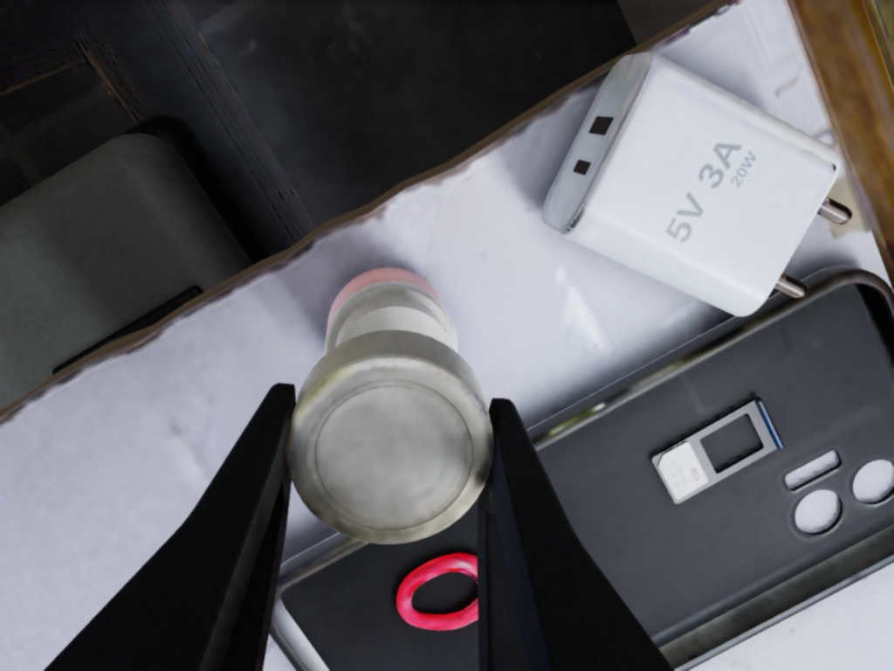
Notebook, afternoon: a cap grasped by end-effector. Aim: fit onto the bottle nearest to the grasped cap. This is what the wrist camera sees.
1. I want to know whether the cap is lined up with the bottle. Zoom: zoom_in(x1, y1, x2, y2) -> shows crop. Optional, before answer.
zoom_in(210, 220, 540, 550)
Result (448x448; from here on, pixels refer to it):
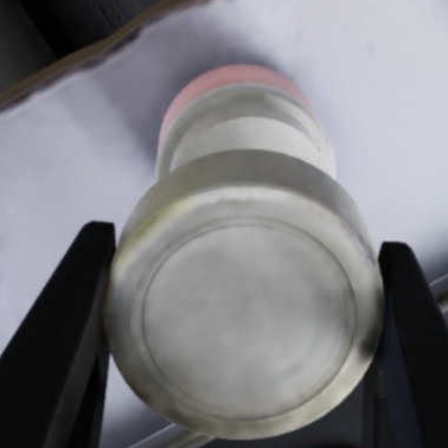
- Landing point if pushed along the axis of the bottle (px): (238, 198)
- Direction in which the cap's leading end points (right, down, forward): [-0.04, -0.35, 0.94]
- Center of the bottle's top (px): (251, 199)
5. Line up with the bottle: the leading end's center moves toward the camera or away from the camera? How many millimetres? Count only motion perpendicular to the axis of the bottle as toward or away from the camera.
0.4 mm away
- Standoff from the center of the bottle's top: 28.8 mm
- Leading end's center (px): (246, 272)
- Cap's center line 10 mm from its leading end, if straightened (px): (249, 306)
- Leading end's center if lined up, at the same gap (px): (261, 273)
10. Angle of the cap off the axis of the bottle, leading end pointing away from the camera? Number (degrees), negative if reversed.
-4
